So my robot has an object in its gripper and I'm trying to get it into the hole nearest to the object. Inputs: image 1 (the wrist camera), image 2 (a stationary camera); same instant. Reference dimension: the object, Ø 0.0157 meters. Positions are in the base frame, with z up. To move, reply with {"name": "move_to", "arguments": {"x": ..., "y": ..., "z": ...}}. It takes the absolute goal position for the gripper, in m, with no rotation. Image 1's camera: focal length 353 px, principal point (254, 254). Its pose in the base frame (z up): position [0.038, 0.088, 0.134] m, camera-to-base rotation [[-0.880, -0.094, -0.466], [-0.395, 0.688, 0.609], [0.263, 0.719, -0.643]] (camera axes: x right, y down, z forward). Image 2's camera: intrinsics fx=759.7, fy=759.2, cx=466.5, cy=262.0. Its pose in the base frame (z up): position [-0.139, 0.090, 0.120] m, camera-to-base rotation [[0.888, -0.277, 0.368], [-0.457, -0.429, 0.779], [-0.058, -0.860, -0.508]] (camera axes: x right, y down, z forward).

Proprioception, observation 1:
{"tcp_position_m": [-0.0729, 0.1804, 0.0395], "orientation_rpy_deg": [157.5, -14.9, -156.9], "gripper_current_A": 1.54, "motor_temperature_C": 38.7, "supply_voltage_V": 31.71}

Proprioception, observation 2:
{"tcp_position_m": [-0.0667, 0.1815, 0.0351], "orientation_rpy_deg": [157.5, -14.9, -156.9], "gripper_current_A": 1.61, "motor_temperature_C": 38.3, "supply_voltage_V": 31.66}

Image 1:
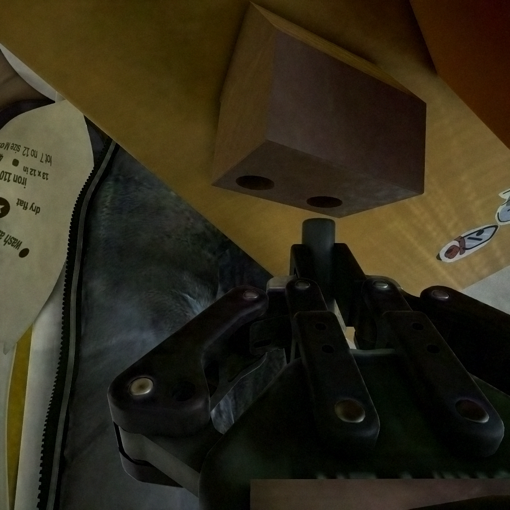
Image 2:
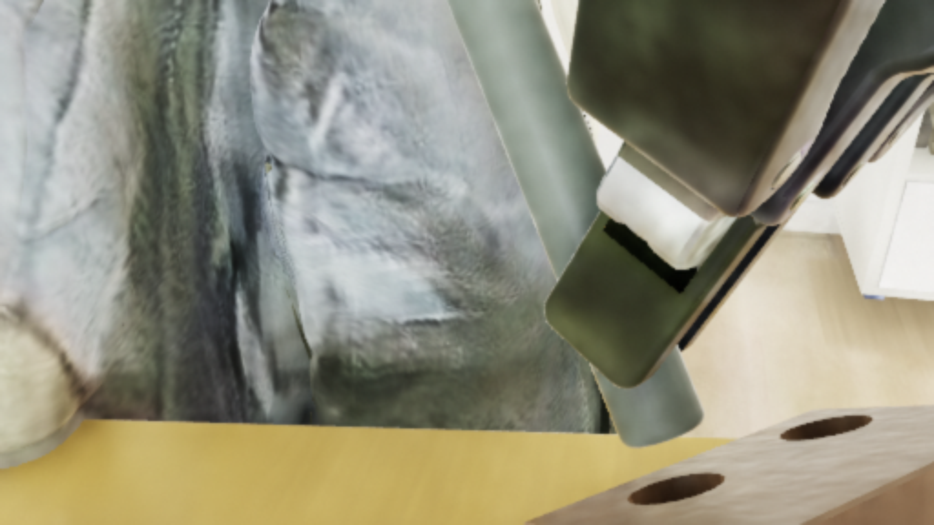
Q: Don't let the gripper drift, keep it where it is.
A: {"name": "move_to", "arguments": {"x": -0.0667, "y": 0.1815, "z": 0.0351}}
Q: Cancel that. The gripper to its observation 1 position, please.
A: {"name": "move_to", "arguments": {"x": -0.0729, "y": 0.1804, "z": 0.0395}}
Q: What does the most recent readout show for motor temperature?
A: 38.3 C
